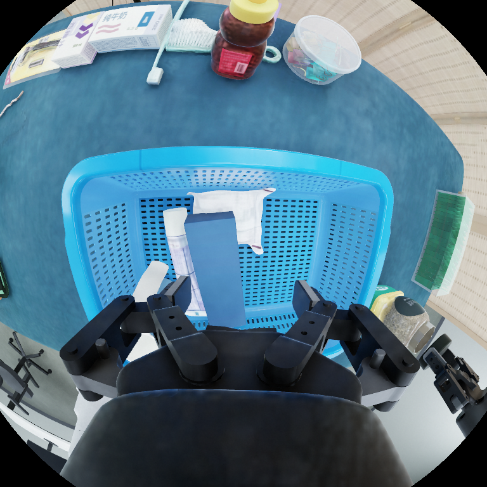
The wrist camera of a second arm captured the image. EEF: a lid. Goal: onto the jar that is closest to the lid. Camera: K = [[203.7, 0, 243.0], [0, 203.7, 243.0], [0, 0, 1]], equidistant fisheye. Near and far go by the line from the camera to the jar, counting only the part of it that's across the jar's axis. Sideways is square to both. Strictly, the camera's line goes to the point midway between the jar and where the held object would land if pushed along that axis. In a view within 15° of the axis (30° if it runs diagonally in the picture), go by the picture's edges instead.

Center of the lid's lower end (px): (431, 348)
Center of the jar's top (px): (425, 340)
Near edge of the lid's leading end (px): (429, 346)
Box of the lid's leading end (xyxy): [417, 333, 445, 362]
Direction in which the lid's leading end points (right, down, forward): [-0.14, -0.42, 0.90]
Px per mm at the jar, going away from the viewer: 0.1
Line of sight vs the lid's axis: 81°
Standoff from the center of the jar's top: 0.0210 m
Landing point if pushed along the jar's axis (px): (423, 340)
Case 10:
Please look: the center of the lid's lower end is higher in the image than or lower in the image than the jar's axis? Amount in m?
Lower, 0.0023 m
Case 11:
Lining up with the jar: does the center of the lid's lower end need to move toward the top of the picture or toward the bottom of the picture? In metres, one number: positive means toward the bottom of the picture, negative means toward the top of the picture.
-0.0023
